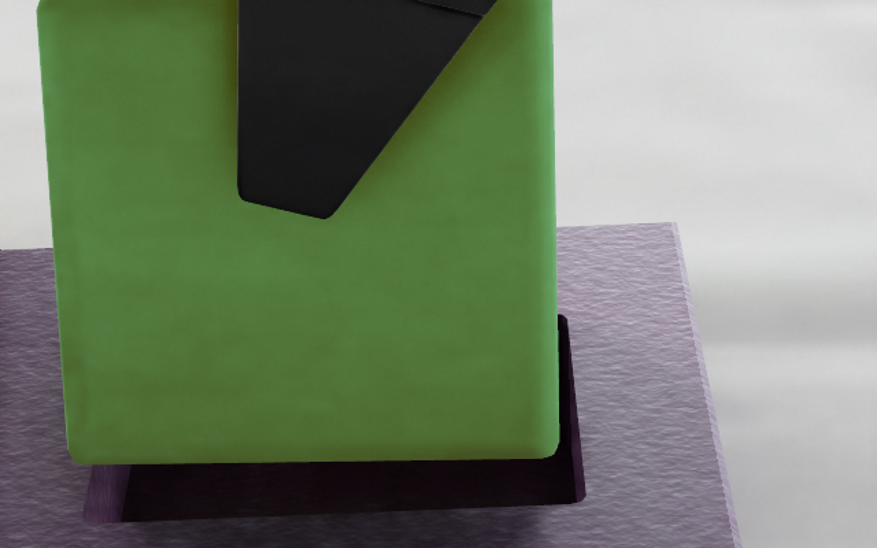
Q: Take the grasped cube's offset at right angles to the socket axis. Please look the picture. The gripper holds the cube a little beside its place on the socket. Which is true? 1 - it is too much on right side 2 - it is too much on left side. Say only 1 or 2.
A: 2
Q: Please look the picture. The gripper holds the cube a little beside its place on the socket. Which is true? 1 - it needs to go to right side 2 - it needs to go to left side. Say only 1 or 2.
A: 1
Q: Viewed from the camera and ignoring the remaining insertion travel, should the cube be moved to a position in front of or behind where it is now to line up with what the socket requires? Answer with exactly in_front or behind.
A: in_front
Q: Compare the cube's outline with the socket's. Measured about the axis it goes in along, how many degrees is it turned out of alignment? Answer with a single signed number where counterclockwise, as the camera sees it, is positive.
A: -2 degrees
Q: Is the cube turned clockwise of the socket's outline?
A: Yes.
